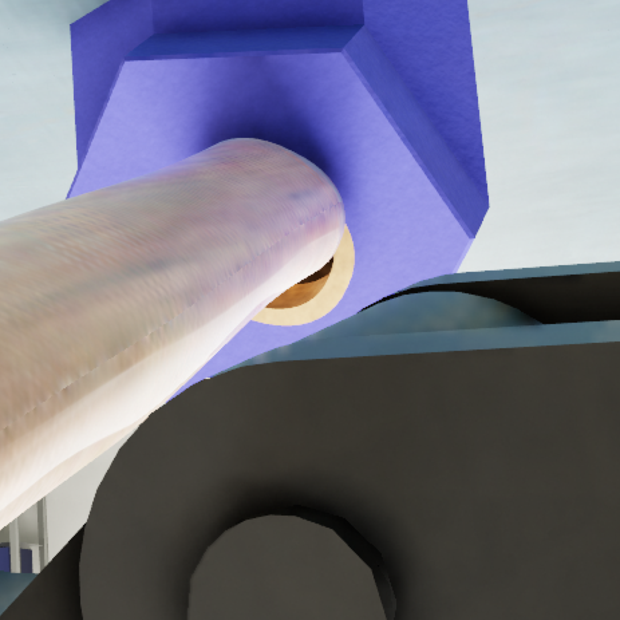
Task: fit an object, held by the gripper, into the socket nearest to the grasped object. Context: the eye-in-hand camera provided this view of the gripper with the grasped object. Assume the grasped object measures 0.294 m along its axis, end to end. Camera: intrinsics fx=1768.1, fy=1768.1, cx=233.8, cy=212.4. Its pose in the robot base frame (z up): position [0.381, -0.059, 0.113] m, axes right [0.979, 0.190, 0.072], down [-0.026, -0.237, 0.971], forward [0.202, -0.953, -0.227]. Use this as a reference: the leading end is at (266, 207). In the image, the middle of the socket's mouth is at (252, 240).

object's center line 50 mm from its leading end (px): (198, 247)
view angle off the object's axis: 13°
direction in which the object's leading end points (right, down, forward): [0.21, -0.11, 0.97]
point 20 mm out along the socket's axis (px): (218, 284)
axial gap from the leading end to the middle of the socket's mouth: 2.3 mm
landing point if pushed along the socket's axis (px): (270, 202)

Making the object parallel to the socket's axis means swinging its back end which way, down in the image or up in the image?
down

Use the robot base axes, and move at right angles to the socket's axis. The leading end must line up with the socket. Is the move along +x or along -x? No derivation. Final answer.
-x

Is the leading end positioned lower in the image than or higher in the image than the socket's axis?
higher

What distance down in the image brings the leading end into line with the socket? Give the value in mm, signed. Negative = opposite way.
7.2

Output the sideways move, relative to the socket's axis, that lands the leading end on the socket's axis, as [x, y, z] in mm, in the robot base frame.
[-2.4, -5.3, 5.3]

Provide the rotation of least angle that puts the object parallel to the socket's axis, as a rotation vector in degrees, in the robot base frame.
[12, 3, 6]

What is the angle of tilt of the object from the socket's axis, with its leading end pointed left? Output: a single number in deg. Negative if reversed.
4

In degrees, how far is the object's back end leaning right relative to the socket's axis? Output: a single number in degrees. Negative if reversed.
4

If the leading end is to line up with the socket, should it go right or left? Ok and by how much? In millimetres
left, 3.1 mm
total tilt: 14°
